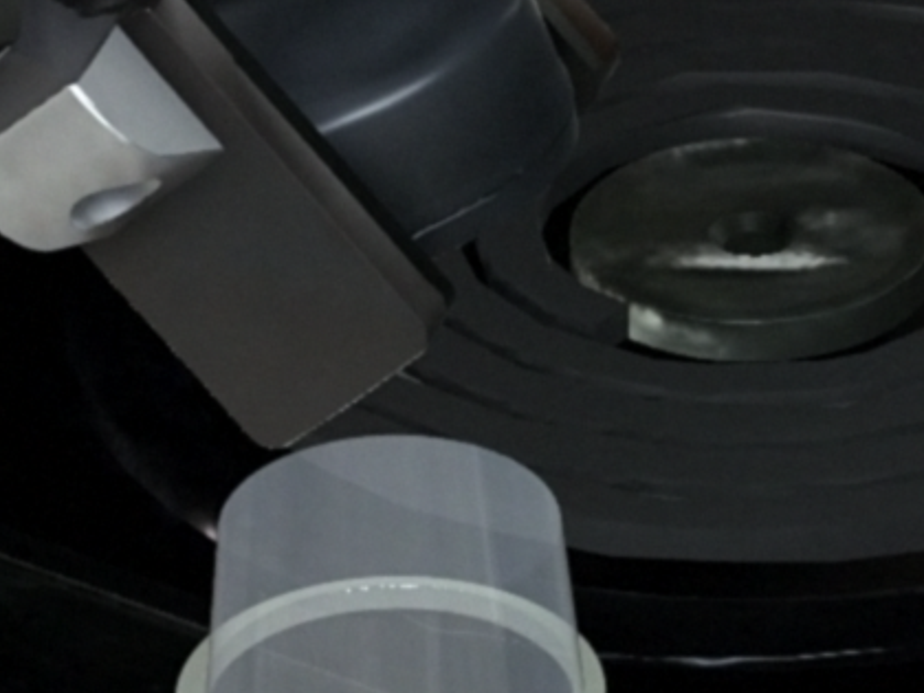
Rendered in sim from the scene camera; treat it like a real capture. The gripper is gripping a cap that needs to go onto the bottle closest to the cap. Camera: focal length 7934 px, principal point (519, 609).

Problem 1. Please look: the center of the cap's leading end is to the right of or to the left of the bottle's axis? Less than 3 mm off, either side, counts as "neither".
neither
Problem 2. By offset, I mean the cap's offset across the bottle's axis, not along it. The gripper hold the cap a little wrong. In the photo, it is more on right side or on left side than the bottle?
Left side
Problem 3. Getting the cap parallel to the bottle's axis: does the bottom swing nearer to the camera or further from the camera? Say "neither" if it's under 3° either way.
further
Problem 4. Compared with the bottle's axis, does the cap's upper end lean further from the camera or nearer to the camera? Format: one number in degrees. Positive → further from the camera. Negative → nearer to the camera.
+7
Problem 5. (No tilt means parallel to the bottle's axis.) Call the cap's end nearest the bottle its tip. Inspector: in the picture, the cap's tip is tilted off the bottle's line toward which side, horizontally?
Right
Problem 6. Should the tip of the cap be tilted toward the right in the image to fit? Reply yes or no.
no
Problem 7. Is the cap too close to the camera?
Yes.
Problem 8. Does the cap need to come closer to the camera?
No.
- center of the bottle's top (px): (389, 519)
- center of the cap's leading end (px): (363, 194)
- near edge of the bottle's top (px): (392, 613)
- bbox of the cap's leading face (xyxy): [148, 85, 581, 308]
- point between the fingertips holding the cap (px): (464, 259)
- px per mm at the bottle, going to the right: 11.2
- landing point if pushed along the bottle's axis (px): (375, 535)
